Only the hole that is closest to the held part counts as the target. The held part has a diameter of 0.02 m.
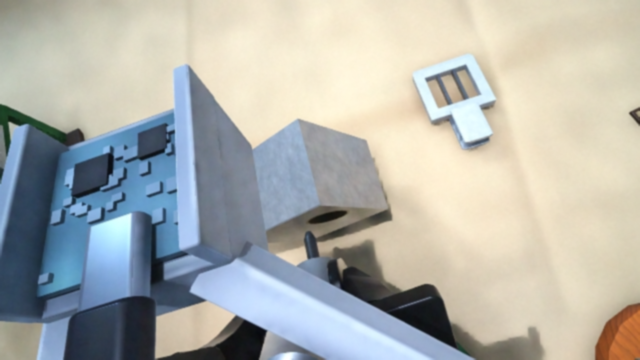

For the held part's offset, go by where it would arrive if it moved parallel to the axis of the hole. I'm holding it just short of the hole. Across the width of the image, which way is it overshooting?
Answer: To the left.
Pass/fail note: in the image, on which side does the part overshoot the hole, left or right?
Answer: Left
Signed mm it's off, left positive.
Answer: 12 mm
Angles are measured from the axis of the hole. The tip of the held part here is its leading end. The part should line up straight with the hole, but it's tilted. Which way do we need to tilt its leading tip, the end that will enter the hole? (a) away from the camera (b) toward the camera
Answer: b
